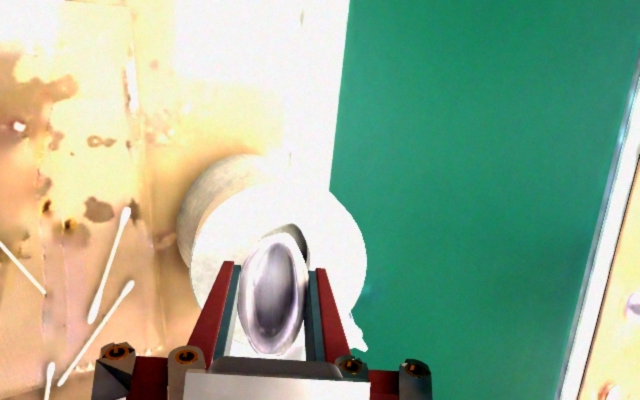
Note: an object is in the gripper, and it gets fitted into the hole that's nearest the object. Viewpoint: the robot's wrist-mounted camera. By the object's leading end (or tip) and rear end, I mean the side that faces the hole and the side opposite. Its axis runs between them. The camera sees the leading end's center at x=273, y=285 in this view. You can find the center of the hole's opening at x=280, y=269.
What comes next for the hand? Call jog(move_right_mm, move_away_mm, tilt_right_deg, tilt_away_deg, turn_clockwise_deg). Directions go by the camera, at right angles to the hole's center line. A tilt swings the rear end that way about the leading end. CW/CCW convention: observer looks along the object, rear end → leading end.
jog(5.1, 7.3, 4, 8, 0)
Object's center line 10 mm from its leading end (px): x=272, y=292
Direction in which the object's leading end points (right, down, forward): [-0.08, -0.11, 0.99]
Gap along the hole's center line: 34.5 mm
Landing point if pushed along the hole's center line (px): x=267, y=258
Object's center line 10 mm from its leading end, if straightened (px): x=275, y=295
